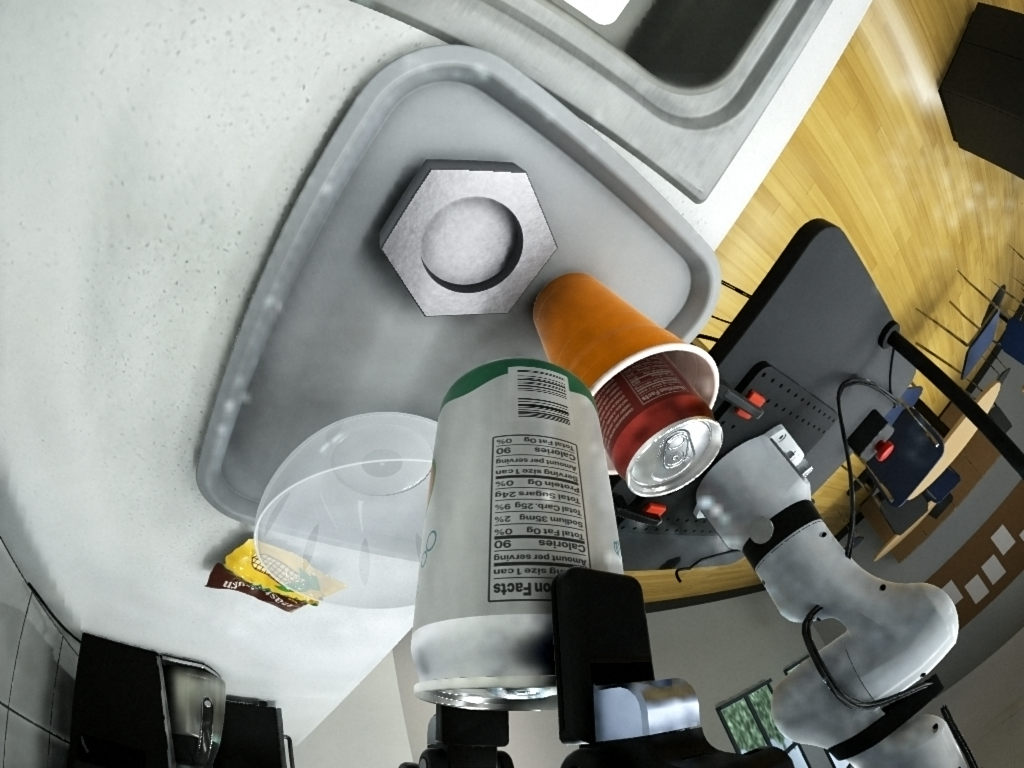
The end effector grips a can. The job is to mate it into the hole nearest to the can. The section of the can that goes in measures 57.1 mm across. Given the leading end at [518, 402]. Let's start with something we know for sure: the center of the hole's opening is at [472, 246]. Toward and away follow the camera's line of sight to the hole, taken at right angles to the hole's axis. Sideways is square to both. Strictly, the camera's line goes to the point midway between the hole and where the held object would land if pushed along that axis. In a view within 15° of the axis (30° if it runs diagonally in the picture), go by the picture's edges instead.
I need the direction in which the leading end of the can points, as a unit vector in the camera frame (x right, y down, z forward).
[0.00, -0.68, 0.73]

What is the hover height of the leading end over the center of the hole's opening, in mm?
113.8 mm

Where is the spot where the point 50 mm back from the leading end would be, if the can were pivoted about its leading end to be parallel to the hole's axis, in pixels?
[563, 509]

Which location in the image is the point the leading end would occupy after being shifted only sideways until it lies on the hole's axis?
[534, 364]

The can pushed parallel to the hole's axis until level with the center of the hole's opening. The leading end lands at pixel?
[464, 275]

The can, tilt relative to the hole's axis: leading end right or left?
Right

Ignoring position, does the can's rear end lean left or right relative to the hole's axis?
Left

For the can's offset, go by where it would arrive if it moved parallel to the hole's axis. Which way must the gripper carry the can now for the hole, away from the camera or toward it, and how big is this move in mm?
Toward the camera, 14.0 mm.

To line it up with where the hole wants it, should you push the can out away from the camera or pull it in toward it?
Pull in
